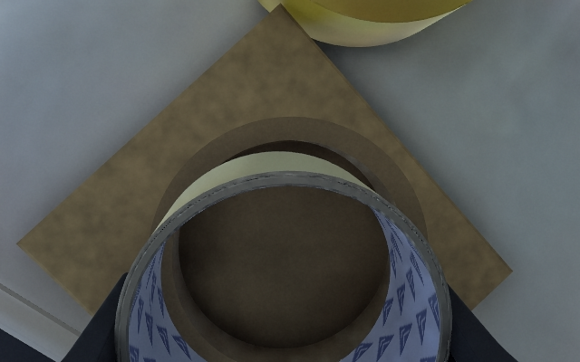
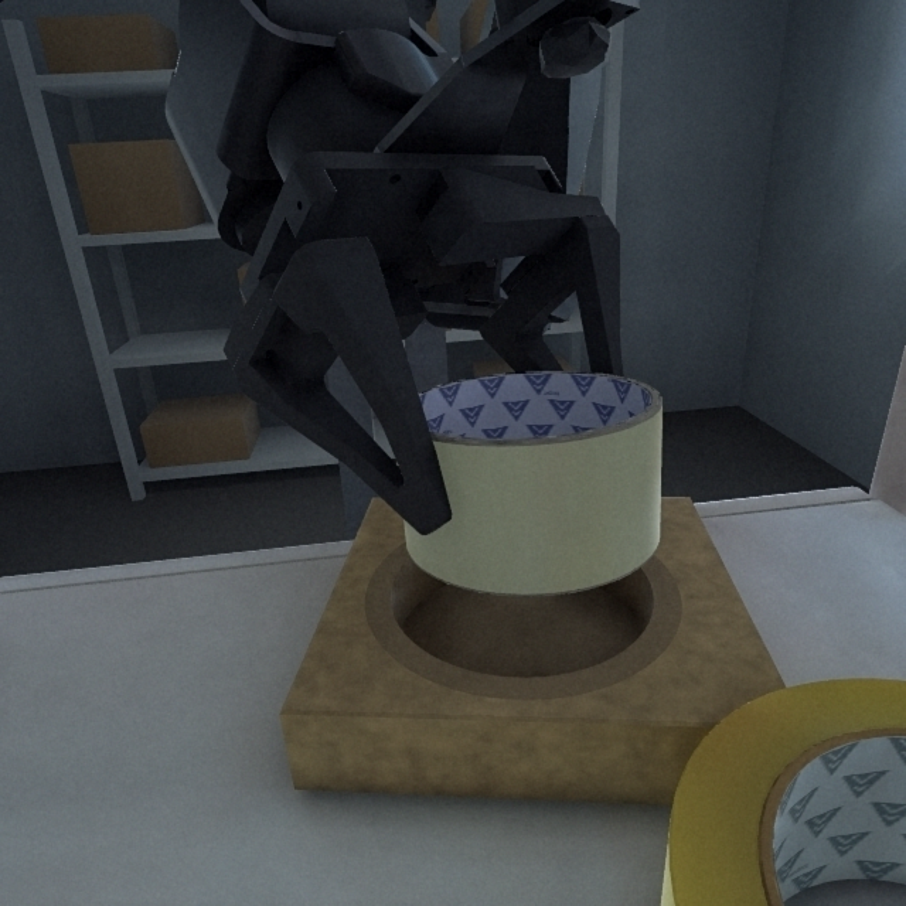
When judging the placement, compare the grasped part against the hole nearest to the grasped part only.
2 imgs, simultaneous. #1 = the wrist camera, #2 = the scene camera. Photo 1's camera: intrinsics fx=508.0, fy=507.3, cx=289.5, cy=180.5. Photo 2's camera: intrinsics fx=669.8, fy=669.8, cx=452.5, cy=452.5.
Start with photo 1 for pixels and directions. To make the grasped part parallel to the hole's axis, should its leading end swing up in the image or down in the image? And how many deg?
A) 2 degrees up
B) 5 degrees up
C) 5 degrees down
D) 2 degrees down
C
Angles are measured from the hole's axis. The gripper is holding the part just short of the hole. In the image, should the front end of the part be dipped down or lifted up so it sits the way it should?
down
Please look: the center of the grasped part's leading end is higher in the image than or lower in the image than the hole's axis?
Lower
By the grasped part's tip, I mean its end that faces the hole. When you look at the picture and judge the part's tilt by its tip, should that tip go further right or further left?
The tip should go further left.
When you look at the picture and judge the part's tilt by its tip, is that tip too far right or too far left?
The tip is too far right.
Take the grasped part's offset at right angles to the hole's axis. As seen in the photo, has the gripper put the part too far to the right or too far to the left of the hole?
It has put it too far to the left.
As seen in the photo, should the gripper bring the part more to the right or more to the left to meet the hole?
It should bring it more to the right.
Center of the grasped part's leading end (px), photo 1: [277, 275]
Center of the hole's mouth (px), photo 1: [292, 258]
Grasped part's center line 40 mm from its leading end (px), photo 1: [286, 329]
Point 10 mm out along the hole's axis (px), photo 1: [295, 265]
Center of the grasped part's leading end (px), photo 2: [530, 531]
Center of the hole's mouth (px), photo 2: [519, 586]
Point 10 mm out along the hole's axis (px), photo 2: [519, 560]
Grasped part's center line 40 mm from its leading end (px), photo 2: [524, 416]
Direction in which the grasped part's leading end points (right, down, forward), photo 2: [0.08, 0.94, 0.32]
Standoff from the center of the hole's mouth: 17.5 mm
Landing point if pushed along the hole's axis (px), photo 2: [530, 576]
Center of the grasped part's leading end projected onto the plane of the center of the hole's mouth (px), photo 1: [273, 262]
